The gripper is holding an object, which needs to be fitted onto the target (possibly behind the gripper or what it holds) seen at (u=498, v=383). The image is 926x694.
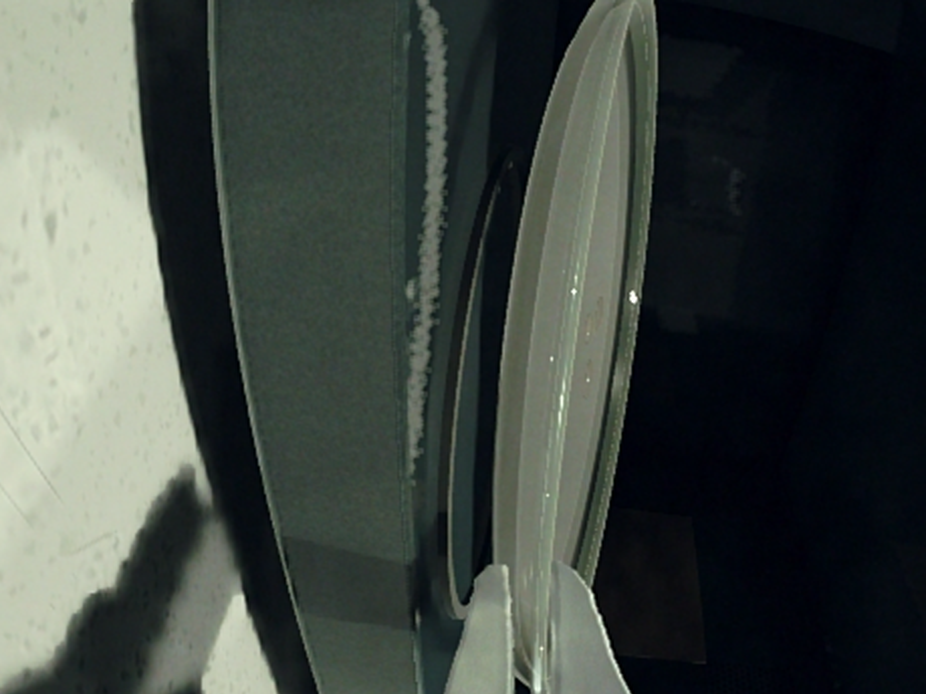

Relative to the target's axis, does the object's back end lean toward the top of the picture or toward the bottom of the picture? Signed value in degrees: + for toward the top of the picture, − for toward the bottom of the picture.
-1
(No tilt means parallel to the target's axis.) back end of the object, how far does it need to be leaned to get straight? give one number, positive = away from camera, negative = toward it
+7°
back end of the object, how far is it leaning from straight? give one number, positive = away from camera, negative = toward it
-7°
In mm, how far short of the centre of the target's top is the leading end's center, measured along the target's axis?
29 mm
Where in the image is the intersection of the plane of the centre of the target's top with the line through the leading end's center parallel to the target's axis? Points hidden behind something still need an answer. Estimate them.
[507, 330]
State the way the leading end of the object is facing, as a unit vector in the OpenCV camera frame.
[-0.97, -0.16, 0.17]
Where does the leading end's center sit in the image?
[577, 338]
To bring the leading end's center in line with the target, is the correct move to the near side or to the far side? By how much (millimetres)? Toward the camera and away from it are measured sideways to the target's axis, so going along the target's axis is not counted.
Can't tell exactly from this view: somewhere between 31 mm to the near side and 3 mm to the near side. A closer look or another angle would help.
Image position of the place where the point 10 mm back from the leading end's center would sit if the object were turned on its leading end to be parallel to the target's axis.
[601, 341]
